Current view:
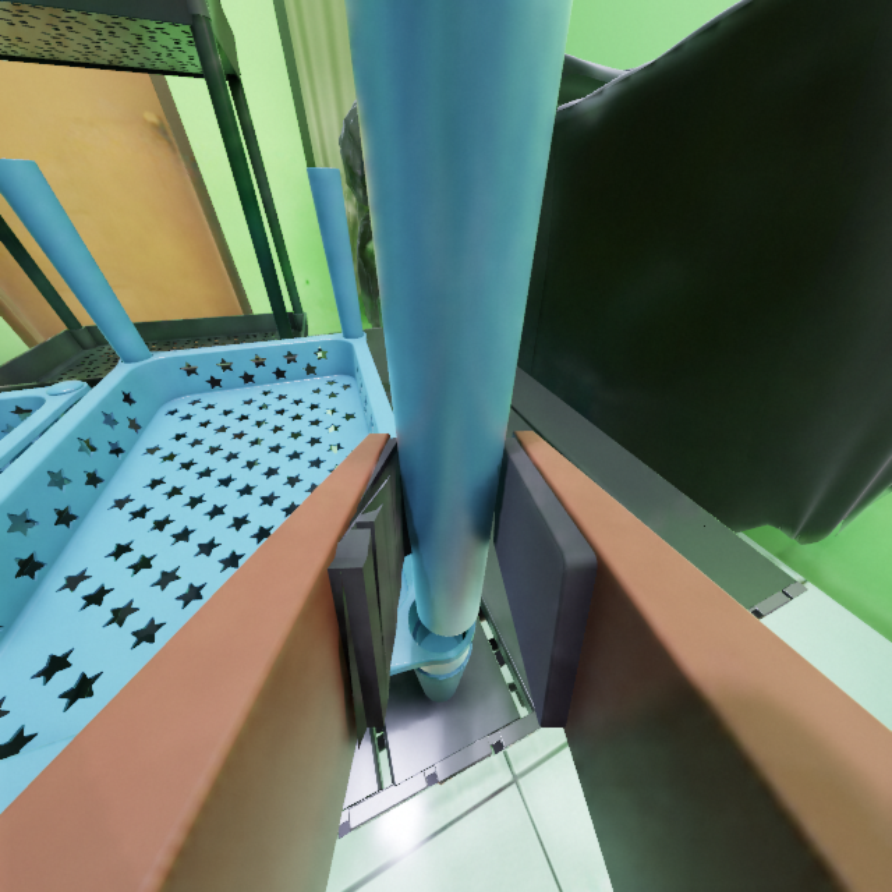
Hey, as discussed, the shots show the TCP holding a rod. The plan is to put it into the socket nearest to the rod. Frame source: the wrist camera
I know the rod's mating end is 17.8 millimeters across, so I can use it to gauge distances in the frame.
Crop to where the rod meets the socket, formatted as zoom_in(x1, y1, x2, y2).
zoom_in(270, 380, 610, 720)
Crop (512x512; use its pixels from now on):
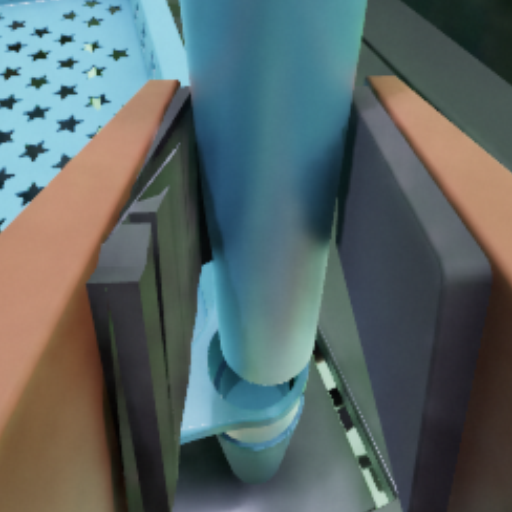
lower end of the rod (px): (267, 338)
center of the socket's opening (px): (253, 355)
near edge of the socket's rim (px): (252, 409)
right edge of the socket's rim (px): (300, 356)
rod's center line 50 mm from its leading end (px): (270, 127)
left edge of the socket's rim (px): (207, 355)
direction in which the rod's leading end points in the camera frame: [-0.01, 0.83, 0.56]
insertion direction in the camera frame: [-0.01, 0.77, 0.64]
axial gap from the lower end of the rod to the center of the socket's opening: 12.8 mm
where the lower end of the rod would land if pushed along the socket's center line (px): (266, 365)
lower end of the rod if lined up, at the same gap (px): (253, 328)

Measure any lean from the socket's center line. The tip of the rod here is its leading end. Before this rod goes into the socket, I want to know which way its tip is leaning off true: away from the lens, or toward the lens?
Toward the lens

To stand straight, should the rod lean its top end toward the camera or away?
toward

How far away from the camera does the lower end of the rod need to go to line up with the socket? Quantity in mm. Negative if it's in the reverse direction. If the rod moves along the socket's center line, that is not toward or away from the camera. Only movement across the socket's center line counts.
1.9
